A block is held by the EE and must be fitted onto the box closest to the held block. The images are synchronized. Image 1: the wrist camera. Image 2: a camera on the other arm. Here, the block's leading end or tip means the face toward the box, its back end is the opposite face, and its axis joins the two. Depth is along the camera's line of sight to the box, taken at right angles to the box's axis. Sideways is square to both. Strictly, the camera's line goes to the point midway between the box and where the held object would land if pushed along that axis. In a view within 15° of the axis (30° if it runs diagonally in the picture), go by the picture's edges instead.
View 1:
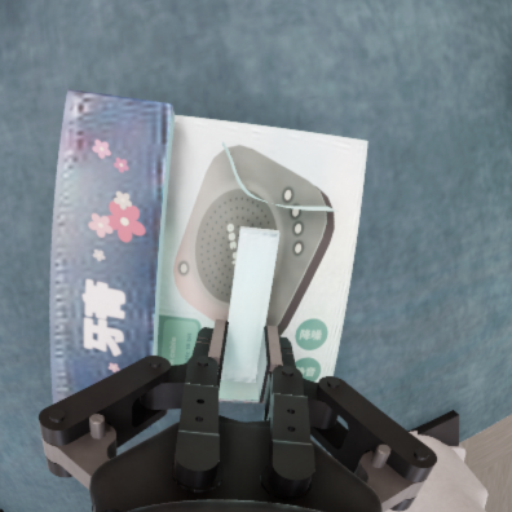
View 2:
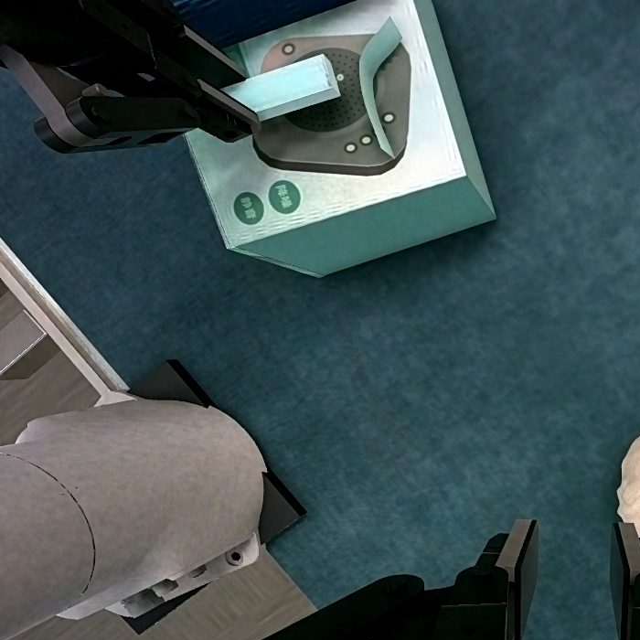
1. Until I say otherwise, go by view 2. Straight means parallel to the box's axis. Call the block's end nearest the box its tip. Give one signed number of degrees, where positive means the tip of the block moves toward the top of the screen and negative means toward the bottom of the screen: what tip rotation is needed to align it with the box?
2.8
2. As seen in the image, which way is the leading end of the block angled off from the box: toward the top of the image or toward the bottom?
bottom
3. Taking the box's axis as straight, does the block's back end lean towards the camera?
No
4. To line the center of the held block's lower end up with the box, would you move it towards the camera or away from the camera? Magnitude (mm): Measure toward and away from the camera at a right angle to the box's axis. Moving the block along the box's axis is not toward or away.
Towards, 12.0 mm
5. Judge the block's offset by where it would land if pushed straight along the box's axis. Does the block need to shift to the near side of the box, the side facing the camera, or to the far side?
near
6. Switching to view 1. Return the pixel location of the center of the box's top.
(257, 275)
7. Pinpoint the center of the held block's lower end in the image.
(248, 306)
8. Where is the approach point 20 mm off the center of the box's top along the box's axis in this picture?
(263, 284)
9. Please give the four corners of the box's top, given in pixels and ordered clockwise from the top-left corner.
(172, 112), (369, 140), (328, 403), (146, 396)
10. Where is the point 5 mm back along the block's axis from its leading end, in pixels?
(248, 309)
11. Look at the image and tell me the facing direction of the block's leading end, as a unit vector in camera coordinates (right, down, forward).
[0.00, -0.02, 1.00]
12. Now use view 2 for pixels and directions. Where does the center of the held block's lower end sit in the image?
(271, 100)
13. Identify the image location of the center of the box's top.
(313, 120)
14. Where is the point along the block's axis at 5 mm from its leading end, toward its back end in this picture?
(264, 95)
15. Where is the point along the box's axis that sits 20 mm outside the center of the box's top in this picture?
(293, 103)
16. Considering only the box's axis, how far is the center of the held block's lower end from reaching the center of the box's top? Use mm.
18.2 mm
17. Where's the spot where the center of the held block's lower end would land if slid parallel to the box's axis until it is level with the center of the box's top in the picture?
(290, 116)
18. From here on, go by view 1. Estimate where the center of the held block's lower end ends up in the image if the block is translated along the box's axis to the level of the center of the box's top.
(244, 296)
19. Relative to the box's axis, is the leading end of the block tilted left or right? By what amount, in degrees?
Right, 6.4°
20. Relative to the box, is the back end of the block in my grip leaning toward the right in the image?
No
